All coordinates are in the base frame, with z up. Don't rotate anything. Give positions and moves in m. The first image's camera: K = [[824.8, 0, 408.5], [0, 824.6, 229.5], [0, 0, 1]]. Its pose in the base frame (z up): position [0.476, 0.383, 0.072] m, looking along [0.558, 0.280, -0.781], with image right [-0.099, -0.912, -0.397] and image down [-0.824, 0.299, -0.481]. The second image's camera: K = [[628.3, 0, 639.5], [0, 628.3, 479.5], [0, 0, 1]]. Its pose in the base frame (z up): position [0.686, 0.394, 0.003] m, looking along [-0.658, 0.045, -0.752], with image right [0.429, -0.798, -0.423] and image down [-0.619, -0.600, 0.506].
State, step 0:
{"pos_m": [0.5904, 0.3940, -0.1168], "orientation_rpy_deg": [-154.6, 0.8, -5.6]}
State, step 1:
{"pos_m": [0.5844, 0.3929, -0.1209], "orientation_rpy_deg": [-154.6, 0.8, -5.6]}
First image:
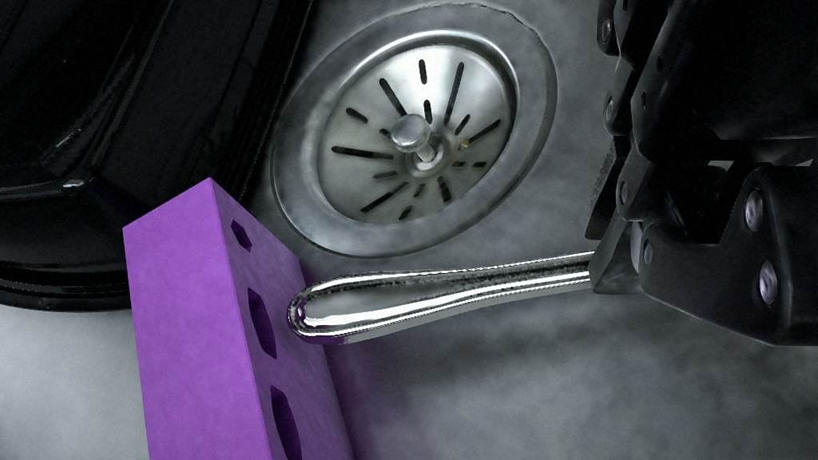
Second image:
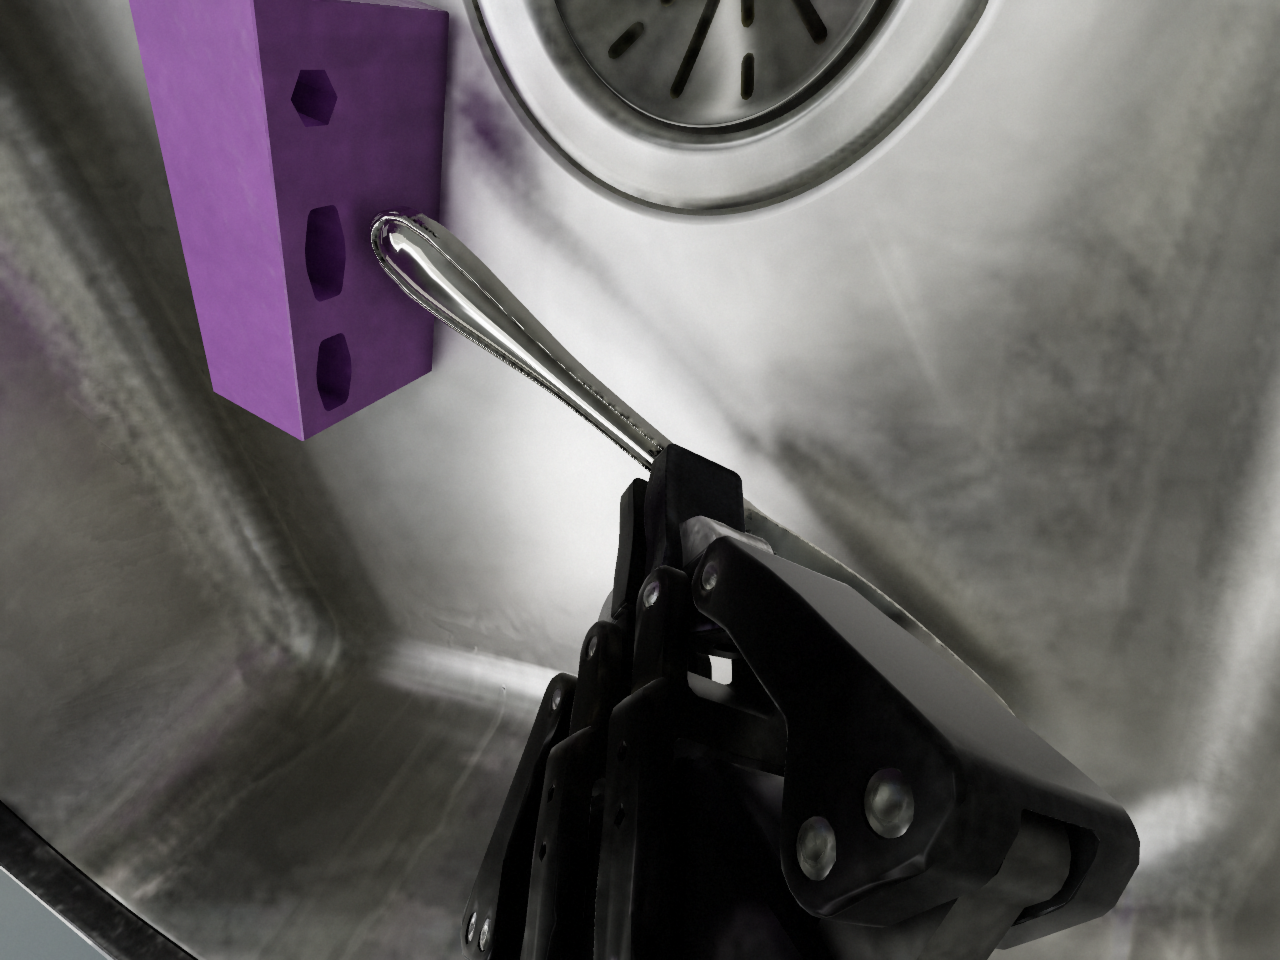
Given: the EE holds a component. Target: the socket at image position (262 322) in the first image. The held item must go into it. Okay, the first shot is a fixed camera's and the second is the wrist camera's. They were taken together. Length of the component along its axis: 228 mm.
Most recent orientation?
[-154.6, 0.8, -5.6]

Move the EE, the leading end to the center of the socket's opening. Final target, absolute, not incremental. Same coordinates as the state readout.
[0.5774, 0.3944, -0.1077]

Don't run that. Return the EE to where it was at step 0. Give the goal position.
[0.5904, 0.3940, -0.1168]
